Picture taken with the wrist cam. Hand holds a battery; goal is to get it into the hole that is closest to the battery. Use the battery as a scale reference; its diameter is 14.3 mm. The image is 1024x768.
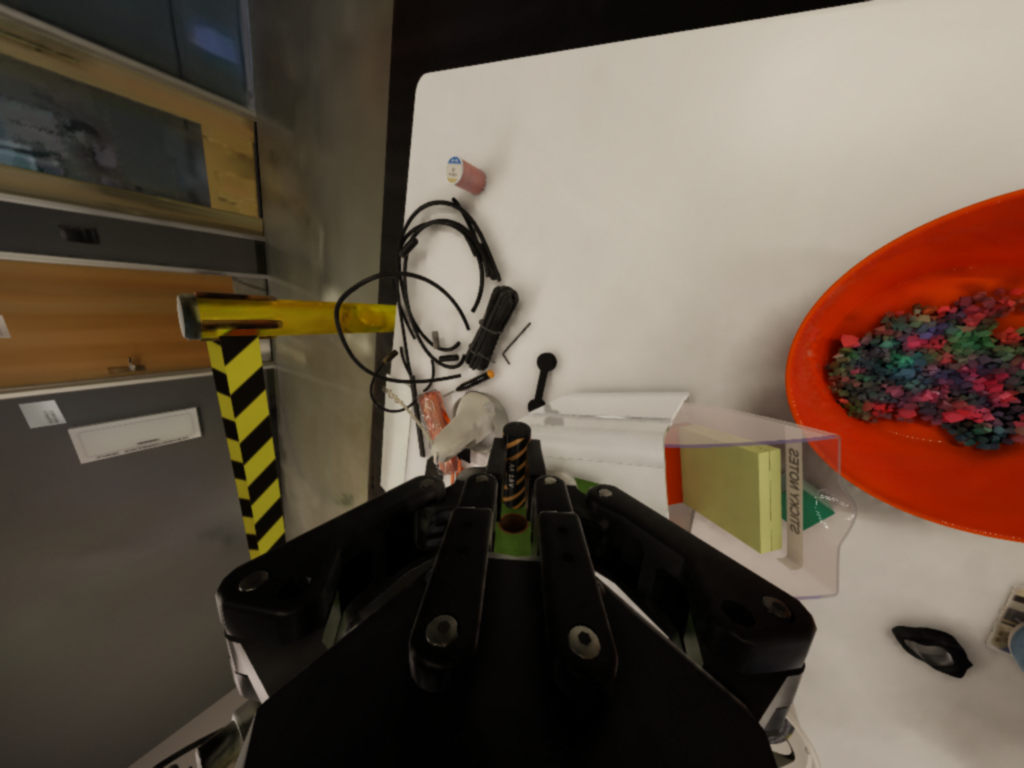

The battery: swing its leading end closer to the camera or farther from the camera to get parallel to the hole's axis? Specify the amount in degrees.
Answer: closer, 13 deg
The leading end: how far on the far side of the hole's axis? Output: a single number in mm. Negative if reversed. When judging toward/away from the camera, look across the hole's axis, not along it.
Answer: 4.1
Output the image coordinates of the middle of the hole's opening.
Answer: [513, 523]
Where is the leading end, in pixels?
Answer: [514, 501]
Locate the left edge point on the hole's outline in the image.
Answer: [499, 522]
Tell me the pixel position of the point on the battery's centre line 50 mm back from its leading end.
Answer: [517, 428]
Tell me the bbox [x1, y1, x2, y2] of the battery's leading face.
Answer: [502, 492, 526, 510]
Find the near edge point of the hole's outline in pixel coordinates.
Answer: [513, 532]
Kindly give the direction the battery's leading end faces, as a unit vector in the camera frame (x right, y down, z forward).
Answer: [-0.02, 0.90, 0.44]
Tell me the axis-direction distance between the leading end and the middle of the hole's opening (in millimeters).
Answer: 11.3 mm
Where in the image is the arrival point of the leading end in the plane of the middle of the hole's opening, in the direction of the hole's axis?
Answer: [513, 518]
